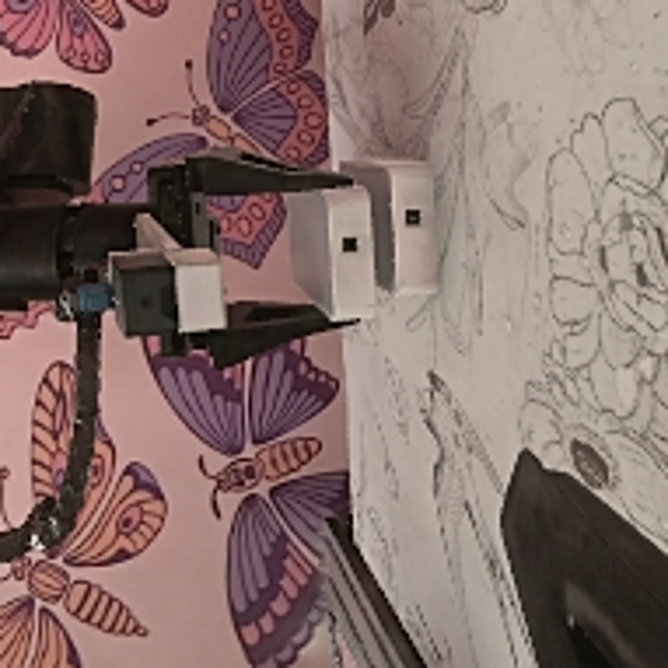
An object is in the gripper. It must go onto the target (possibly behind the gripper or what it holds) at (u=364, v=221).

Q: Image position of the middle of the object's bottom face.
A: x=346, y=240
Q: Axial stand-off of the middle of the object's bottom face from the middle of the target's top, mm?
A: 9.4 mm
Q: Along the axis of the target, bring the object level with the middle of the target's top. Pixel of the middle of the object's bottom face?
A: x=363, y=239
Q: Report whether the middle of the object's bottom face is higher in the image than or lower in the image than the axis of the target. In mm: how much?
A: Lower, 9.6 mm
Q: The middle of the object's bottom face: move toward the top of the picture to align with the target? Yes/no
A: Yes
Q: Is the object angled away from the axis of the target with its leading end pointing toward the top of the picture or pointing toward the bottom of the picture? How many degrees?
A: Up, 1 deg
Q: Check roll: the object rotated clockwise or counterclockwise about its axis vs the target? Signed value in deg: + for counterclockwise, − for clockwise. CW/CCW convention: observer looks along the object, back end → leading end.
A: -2
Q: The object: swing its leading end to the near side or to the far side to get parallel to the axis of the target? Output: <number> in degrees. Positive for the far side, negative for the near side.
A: -1
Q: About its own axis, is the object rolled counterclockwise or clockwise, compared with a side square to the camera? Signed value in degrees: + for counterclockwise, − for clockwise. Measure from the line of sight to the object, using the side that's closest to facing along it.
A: -9
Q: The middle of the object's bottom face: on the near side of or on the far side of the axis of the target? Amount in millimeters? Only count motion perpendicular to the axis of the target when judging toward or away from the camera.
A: Hard to tell from this view: probably between 16.0 mm to the near side and 12.0 mm to the far side. I'd look again from closer, or from another side.
